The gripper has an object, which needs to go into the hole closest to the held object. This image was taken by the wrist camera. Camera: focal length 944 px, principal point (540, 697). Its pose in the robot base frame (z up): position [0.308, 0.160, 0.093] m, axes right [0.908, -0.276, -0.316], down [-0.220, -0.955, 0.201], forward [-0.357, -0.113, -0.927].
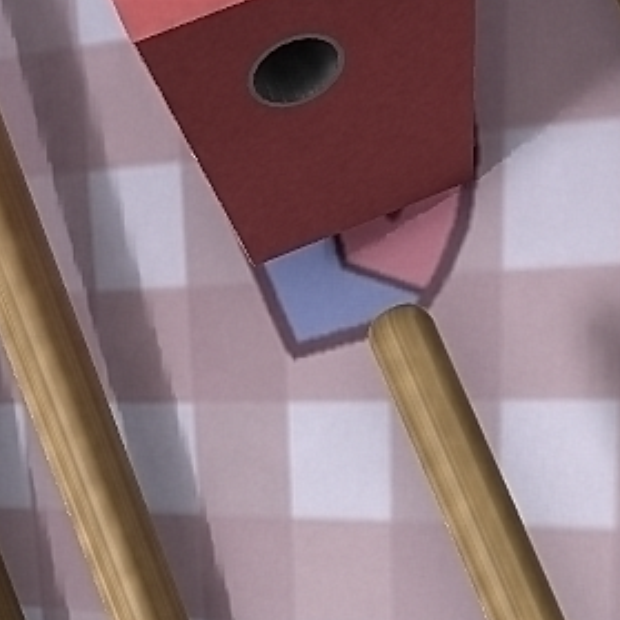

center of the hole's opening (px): (296, 72)
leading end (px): (394, 315)
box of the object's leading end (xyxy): [362, 297, 425, 333]
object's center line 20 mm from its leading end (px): (501, 562)
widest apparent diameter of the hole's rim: 91 px
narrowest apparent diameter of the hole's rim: 58 px
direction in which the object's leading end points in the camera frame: [-0.40, -0.91, -0.08]
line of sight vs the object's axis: 71 degrees
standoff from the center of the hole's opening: 16.8 mm
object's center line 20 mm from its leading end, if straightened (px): (499, 562)
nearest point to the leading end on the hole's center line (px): (392, 297)
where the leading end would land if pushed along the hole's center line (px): (302, 101)
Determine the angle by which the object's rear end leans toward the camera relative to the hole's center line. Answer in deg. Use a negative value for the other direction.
-1
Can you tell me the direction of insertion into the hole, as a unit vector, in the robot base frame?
[-0.13, 0.99, 0.00]
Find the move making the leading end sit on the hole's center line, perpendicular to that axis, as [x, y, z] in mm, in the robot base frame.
[1.6, 0.2, 3.0]
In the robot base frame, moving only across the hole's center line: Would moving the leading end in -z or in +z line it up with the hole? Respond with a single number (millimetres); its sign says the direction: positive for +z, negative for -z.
+3.0
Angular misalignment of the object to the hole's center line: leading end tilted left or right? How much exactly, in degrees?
0 degrees
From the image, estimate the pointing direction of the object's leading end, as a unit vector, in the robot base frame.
[-0.13, 0.99, 0.01]
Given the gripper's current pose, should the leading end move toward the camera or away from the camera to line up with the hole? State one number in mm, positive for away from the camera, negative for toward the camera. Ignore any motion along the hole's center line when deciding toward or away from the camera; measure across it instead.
-3.3
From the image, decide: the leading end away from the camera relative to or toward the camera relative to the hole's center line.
away
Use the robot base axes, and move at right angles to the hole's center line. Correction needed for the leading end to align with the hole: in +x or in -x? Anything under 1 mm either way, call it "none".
+x
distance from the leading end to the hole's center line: 3.4 mm
